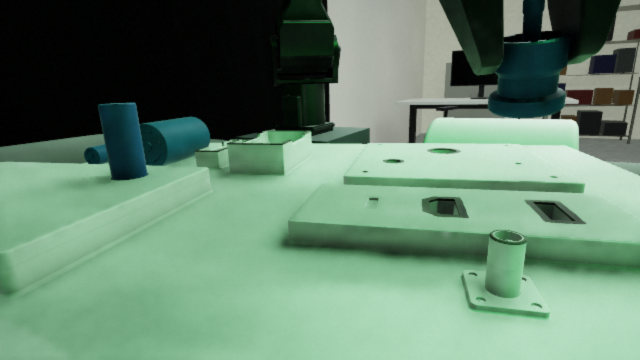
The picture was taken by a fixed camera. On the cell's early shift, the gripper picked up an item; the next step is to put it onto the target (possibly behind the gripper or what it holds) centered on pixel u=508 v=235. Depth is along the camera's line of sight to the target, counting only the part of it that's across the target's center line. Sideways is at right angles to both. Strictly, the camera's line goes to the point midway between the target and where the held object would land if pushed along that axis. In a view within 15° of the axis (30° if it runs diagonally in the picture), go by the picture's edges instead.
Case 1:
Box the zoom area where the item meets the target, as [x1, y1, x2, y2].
[300, 0, 640, 340]
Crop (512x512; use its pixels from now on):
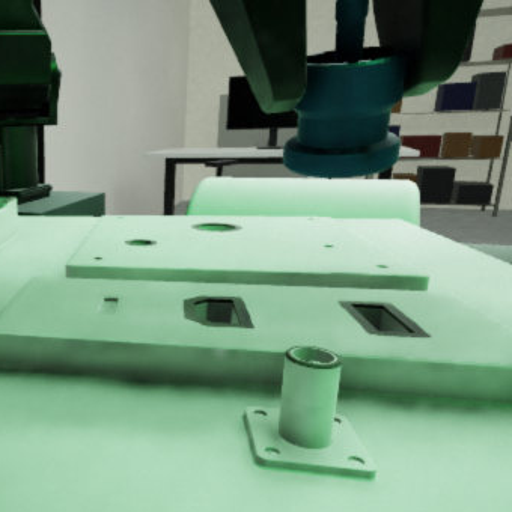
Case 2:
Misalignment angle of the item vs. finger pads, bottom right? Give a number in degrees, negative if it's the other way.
-1
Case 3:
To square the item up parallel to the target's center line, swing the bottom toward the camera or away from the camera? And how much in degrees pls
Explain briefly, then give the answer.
If it were straight, the item would be seen about 86° from end-on
It's seen about 72° from end-on
Its back end leans 86 - 72 = 14° toward the camera, so its bottom points away from the camera
=> toward, 14 degrees
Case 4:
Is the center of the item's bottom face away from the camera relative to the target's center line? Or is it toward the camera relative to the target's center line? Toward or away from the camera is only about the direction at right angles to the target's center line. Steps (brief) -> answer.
Bottom at [337, 162], target at [313, 355]
Gap along the axis ≈ 31.5 mm
Pushed straight on, it lands at [315, 359]
Its miss has a component of 4.3 px toward the camera
Scale that way ≈ 2.29 px/mm
Offset = 4.3 / 2.29 = 1.9 mm
=> toward
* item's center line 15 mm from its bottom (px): [347, 55]
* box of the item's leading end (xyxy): [282, 148, 397, 179]
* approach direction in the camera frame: [0.03, 0.97, 0.26]
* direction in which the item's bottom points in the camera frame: [0.16, 0.88, 0.45]
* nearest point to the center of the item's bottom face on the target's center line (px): [335, 162]
